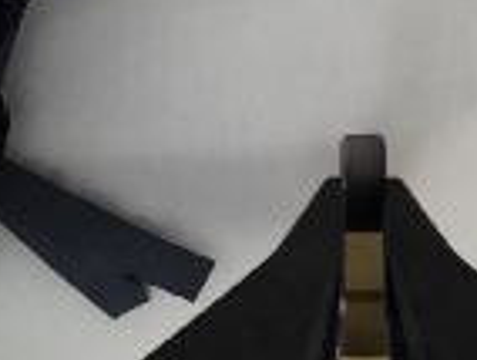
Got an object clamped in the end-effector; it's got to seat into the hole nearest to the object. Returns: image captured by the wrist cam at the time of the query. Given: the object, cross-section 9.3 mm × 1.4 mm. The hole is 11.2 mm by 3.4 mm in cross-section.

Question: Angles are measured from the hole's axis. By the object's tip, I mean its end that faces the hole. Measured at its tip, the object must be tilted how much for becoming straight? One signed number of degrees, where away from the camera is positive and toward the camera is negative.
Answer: +12.4°
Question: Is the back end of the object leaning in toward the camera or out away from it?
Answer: away
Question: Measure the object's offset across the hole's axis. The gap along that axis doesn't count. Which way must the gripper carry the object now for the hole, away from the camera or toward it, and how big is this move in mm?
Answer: Toward the camera, 3 mm.
